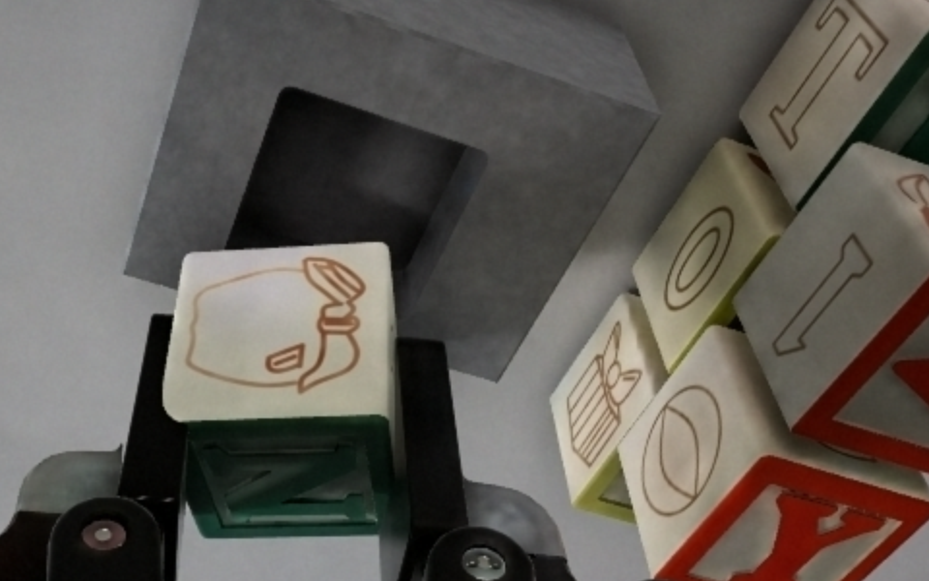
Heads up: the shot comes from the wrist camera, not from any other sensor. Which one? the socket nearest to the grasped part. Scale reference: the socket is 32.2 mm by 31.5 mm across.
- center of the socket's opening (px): (349, 211)
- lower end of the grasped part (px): (297, 312)
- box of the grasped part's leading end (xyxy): [181, 237, 400, 376]
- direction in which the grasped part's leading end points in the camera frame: [0.05, -0.80, 0.60]
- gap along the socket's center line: 7.5 mm
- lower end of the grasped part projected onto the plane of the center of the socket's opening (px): (299, 283)
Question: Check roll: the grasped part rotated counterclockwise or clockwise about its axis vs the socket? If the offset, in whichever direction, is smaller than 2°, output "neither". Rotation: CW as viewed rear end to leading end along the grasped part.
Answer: counterclockwise
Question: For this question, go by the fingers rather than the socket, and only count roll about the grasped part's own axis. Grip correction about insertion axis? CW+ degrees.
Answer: +13°
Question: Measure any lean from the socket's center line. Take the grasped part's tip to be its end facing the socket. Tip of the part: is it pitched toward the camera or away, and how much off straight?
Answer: Toward, 12°
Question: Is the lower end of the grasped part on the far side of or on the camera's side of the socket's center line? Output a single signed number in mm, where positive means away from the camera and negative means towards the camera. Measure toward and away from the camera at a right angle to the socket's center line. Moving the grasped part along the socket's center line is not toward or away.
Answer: +13.4
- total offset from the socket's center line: 15.2 mm
